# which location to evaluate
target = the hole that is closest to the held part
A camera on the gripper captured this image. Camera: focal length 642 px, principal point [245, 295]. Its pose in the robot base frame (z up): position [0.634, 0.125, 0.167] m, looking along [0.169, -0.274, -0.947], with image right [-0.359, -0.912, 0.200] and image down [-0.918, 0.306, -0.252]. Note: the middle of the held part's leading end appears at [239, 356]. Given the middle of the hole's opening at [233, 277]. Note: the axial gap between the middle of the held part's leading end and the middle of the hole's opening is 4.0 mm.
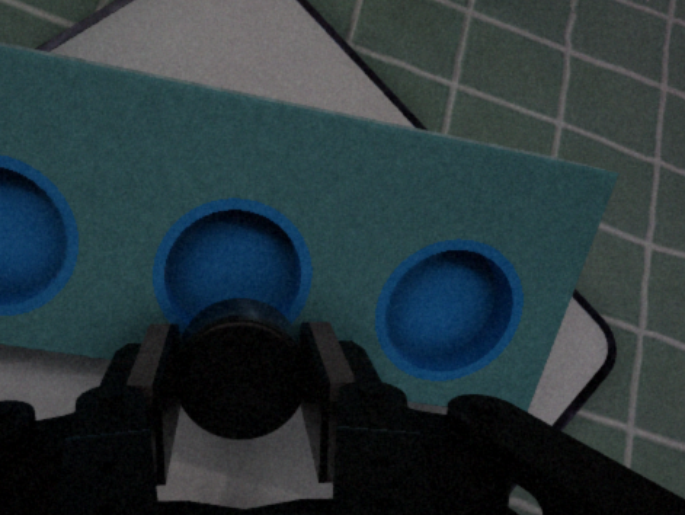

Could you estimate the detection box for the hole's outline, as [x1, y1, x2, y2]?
[164, 210, 300, 340]

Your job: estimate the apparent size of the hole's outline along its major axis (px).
137

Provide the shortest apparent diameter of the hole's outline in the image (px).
129

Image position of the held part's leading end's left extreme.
[179, 367]

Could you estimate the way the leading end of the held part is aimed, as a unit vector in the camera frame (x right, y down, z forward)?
[-0.03, -0.25, 0.97]

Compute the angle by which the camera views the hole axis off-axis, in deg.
19

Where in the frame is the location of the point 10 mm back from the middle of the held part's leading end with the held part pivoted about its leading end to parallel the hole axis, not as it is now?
[243, 375]

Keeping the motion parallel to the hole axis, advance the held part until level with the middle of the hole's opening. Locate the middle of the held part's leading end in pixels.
[238, 350]

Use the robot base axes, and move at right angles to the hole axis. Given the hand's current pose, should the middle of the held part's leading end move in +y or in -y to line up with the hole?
-y

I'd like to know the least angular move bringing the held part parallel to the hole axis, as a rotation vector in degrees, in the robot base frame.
[1, -6, 3]

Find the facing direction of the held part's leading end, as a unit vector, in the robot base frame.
[0.40, -0.32, -0.86]

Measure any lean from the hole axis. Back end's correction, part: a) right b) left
a

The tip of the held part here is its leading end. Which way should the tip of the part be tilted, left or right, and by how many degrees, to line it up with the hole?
Left, 2 degrees

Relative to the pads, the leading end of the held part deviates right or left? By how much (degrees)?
0°

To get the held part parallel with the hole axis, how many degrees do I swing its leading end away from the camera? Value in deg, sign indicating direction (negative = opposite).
-6

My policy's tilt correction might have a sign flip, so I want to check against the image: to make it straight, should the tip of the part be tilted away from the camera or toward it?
The tip should be tilted toward the camera.

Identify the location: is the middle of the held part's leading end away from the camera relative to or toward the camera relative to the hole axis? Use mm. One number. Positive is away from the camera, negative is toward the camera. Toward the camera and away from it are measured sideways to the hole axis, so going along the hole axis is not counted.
19.5

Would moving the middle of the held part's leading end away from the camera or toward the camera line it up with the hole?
toward
